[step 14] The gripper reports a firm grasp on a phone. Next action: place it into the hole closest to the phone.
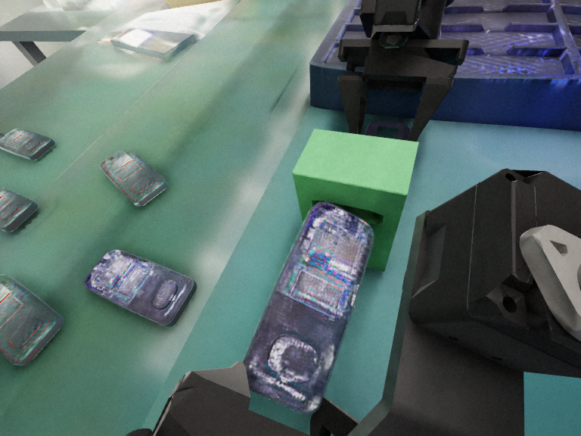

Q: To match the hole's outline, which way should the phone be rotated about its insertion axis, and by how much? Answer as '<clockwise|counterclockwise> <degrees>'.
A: counterclockwise 26.1
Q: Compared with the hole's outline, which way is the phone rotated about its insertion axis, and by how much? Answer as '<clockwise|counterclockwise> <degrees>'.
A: clockwise 26.1
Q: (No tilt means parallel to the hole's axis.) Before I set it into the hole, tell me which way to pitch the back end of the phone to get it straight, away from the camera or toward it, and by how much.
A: Toward the camera by 6.7°
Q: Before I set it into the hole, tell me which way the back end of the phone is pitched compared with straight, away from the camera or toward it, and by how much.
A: Away from the camera by 6.7°
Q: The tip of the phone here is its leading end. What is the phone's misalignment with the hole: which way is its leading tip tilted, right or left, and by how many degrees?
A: Right, 1.7 degrees
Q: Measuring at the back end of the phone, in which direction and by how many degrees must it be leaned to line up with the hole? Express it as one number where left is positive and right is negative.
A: -1.7°
